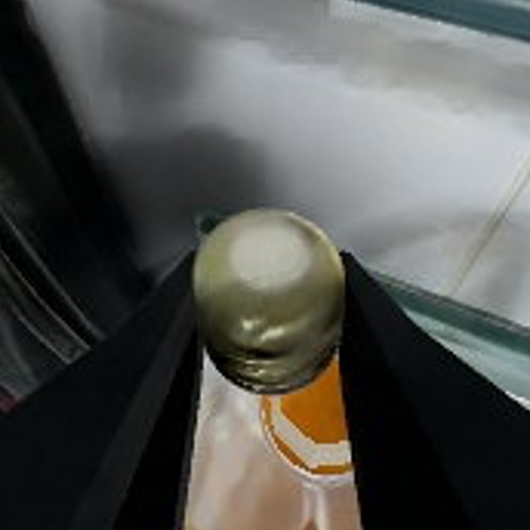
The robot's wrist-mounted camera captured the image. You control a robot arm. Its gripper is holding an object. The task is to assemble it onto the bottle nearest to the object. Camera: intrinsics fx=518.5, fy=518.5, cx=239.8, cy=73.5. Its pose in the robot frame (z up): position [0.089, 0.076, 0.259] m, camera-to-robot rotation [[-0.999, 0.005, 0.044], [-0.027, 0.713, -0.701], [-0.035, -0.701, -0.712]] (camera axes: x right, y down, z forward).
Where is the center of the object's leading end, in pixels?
x=270, y=315
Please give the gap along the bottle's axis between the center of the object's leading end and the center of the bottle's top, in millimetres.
5.2 mm
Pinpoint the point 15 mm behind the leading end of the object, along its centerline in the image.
x=269, y=284
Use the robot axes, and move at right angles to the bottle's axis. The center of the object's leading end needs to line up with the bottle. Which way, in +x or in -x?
-x
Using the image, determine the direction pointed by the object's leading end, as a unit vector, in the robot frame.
[-0.01, 0.01, -1.00]
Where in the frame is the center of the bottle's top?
x=327, y=382
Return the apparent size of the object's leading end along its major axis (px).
148 px
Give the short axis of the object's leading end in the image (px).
141 px
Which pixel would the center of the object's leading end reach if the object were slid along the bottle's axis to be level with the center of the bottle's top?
x=270, y=324
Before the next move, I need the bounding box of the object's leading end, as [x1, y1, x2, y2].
[199, 249, 341, 396]
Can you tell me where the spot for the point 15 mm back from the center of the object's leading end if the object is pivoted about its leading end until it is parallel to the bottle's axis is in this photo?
x=270, y=285
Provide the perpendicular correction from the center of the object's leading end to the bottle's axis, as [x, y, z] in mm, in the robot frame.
[-11.0, 10.5, 0.0]
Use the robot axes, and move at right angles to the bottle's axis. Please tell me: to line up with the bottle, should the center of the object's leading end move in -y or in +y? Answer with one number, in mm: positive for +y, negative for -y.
+10.5
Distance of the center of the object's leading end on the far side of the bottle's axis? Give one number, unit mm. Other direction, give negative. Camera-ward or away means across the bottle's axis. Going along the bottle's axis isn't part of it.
+8.2
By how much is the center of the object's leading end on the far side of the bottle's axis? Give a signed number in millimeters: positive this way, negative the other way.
+8.2
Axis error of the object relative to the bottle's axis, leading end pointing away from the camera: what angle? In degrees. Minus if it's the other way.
-1
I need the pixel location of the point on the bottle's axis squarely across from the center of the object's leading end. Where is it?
x=329, y=374
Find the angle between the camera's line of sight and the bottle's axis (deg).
15°
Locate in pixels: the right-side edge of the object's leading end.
x=341, y=331
